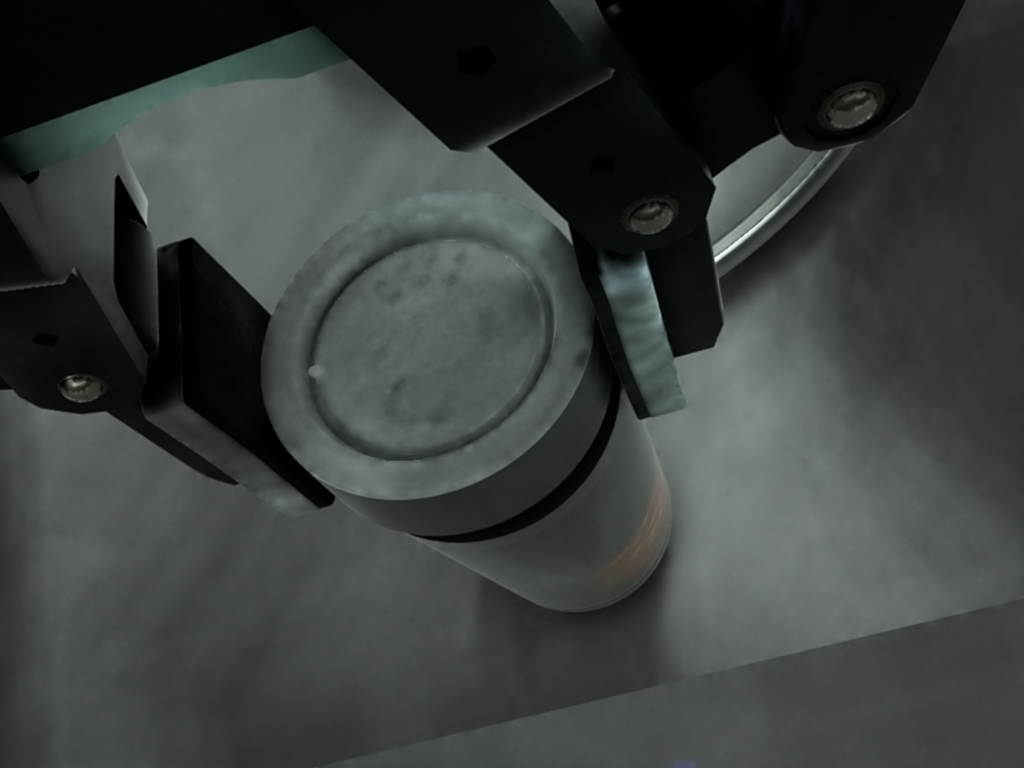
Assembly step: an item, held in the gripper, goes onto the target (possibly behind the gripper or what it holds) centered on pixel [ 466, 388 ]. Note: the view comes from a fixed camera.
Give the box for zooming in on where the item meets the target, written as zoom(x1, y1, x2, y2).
zoom(230, 130, 730, 630)
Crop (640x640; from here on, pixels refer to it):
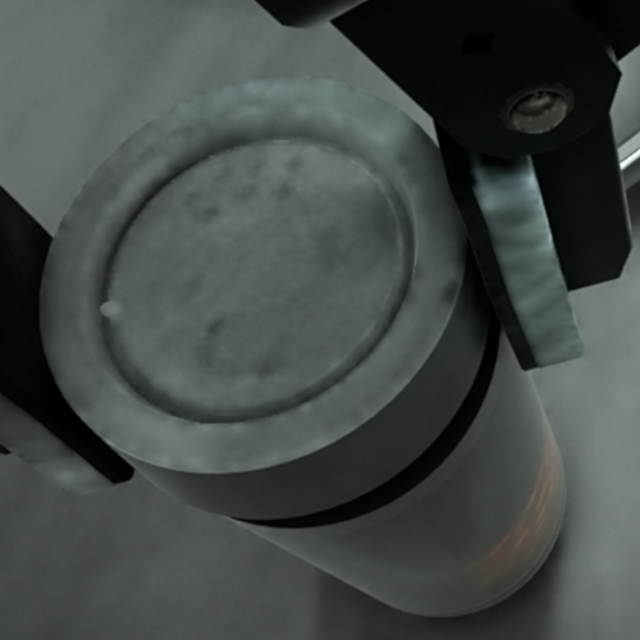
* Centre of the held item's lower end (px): (286, 322)
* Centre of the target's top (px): (302, 330)
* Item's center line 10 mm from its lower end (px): (252, 273)
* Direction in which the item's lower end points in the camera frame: [0.26, 0.45, 0.86]
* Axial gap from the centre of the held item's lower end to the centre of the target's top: 5 mm
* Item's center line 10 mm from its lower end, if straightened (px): (255, 289)
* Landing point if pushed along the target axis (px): (299, 336)
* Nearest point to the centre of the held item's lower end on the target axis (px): (289, 316)

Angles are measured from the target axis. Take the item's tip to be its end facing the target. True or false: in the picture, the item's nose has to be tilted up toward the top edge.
True

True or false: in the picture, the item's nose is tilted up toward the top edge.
False

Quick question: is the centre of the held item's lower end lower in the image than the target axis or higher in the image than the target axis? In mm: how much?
Lower, 1 mm

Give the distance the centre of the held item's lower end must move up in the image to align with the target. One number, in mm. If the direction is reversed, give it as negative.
+1

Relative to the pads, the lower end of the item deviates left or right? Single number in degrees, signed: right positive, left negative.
0

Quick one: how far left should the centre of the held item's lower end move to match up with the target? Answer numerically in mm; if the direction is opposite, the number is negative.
0
